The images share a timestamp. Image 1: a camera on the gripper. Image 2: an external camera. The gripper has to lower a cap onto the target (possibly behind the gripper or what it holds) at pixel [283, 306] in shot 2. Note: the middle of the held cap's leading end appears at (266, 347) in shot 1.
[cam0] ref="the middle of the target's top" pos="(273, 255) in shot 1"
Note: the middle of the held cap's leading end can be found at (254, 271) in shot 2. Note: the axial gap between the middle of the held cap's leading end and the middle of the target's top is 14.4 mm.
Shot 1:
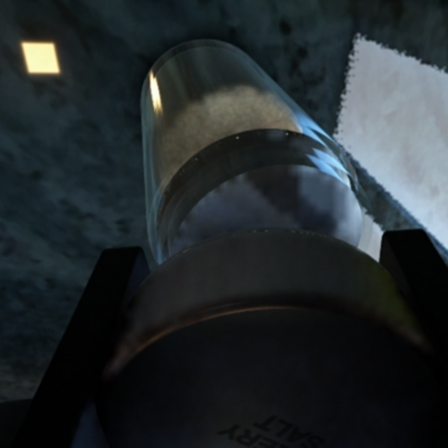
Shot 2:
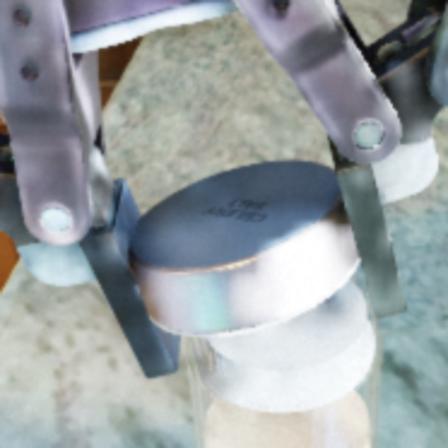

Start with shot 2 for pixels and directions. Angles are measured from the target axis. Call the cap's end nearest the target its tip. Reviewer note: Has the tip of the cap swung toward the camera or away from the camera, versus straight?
The tip has swung 8.5° toward the camera.
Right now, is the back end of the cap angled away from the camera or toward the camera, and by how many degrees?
Away from the camera, 8.5 degrees
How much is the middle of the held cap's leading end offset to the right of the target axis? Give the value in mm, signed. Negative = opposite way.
-5.8
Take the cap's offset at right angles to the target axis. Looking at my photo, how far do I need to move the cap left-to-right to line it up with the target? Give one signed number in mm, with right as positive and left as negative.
+5.8 mm
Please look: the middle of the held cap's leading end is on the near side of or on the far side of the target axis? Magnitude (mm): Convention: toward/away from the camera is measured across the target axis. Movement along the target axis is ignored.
5.6 mm to the near side
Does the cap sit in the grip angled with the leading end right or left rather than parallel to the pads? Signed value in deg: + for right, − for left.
-0.7
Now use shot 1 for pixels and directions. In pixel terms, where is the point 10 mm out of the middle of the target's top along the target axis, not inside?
(290, 295)
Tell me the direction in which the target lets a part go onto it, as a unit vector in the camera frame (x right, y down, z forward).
[-0.25, -0.56, 0.79]
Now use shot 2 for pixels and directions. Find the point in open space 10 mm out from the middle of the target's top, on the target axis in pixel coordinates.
(281, 270)
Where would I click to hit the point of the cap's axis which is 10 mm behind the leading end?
(240, 229)
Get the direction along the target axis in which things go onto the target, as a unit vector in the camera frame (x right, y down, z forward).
[0.00, 0.83, 0.55]
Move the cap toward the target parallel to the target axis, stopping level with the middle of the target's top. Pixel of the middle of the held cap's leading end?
(257, 324)
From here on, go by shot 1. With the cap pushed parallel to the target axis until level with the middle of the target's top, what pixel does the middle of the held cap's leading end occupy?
(245, 284)
